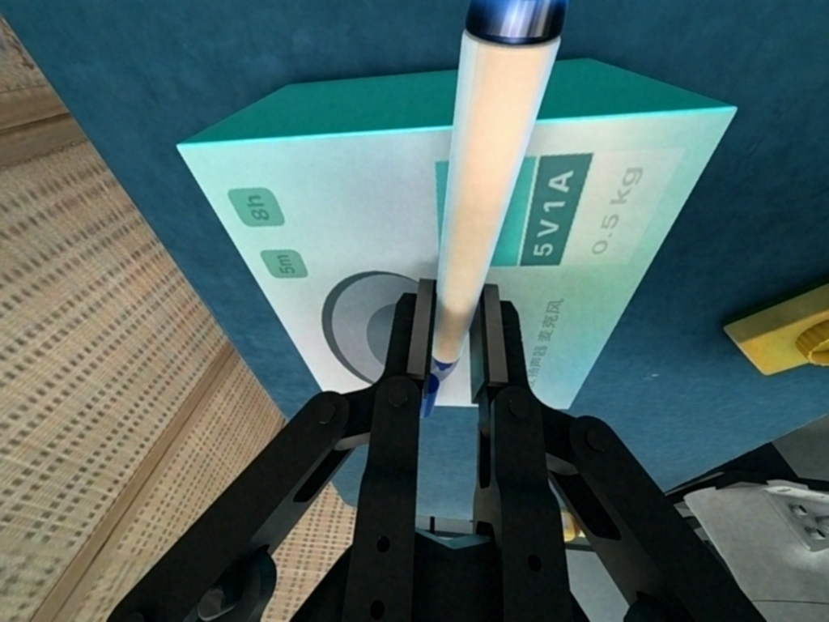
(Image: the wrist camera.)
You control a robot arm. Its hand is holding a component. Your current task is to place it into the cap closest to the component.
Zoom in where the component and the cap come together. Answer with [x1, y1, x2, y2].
[390, 300, 490, 400]
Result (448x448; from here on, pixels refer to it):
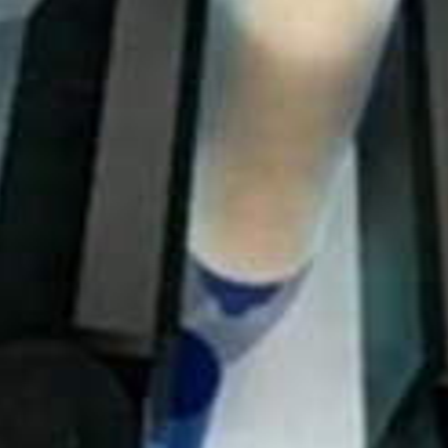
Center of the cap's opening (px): [164, 370]
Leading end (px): [234, 302]
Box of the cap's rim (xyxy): [111, 324, 217, 418]
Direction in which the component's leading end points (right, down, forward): [0.00, 0.55, 0.83]
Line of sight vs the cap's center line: 32°
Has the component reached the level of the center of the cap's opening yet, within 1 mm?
No
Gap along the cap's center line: 13.0 mm
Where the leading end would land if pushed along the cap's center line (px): [221, 362]
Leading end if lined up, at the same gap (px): [174, 310]
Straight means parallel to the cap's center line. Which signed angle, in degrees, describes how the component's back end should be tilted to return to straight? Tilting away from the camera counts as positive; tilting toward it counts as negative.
+12°
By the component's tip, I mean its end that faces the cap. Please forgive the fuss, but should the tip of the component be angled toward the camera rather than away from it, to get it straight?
Yes
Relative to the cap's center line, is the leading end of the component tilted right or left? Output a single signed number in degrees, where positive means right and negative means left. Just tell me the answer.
+1
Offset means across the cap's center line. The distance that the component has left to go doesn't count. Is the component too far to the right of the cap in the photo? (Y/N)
Y
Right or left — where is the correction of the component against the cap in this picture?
Left
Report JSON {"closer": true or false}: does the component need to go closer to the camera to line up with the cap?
{"closer": true}
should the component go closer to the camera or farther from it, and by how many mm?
closer to the camera, 2.9 mm
